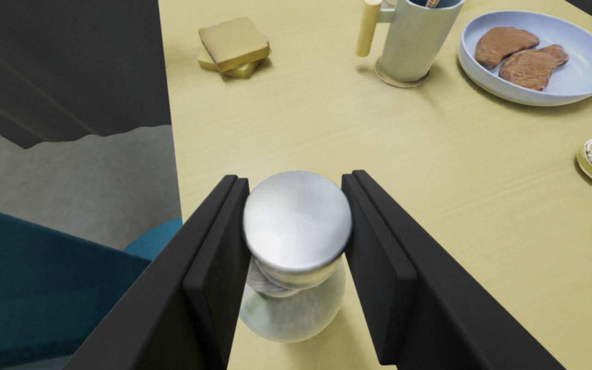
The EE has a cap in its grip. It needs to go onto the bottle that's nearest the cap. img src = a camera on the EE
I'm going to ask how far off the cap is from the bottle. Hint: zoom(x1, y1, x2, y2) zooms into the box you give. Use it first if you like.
zoom(200, 140, 400, 340)
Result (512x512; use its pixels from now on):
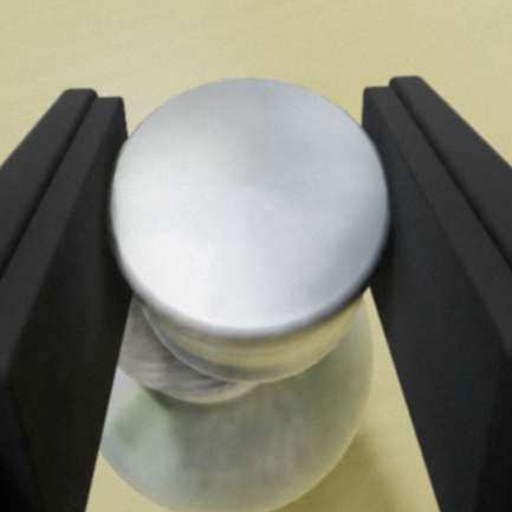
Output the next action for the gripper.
Tilt the cap's top 6° down in the image, pivoting on its bottom. Move the cap 7.7 mm left and 1.7 mm down in the image. Then push it straight on.
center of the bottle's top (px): (192, 282)
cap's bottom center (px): (250, 264)
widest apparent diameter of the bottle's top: 213 px
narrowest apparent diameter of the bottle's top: 201 px
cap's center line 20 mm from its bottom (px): (248, 196)
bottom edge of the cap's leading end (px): (250, 385)
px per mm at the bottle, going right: 7.6
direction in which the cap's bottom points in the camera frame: [0.02, 0.55, 0.83]
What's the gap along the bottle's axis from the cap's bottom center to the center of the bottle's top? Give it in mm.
Unclear when looking along the axis: roughly 0 to 10 mm. A look from the side would settle it.
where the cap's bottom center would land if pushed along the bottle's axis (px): (250, 268)
